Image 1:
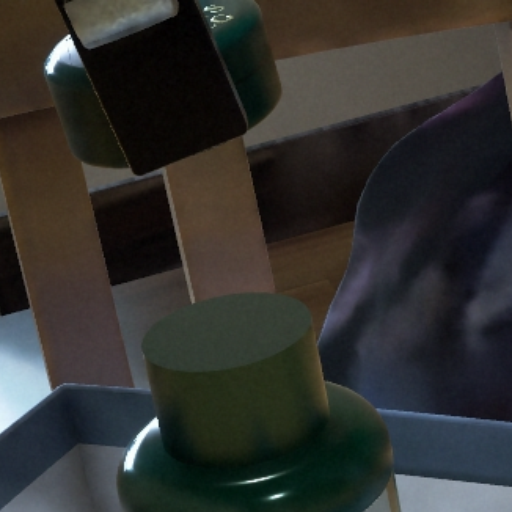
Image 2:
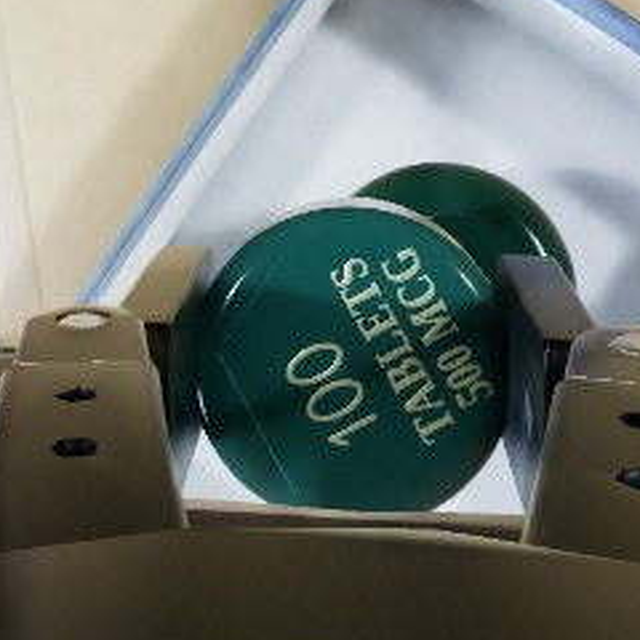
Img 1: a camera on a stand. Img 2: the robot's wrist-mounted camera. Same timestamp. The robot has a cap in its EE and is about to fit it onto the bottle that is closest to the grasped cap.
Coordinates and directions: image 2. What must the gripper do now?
Tilt the cap's tail end 5 degrees toward the top of the picture, pivoting on its leading end. Move the cap 1.7 cm right and 0.1 cm toward the top of the picture. Then push it straight on.
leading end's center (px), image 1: (177, 121)
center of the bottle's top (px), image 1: (226, 331)
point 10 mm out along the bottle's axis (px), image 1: (216, 281)
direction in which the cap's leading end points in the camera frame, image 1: [0.24, 0.88, 0.42]
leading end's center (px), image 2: (351, 340)
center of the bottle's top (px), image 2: (454, 309)
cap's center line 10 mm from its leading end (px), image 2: (350, 357)
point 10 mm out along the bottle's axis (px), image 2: (460, 315)
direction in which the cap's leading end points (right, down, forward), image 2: [0.10, -0.02, 0.99]
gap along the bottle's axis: 3.5 cm
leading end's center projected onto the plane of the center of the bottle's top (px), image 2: (350, 315)
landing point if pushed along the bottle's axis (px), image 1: (212, 293)
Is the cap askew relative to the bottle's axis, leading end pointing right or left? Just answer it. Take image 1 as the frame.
right
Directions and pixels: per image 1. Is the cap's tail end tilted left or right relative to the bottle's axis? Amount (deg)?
5 degrees left
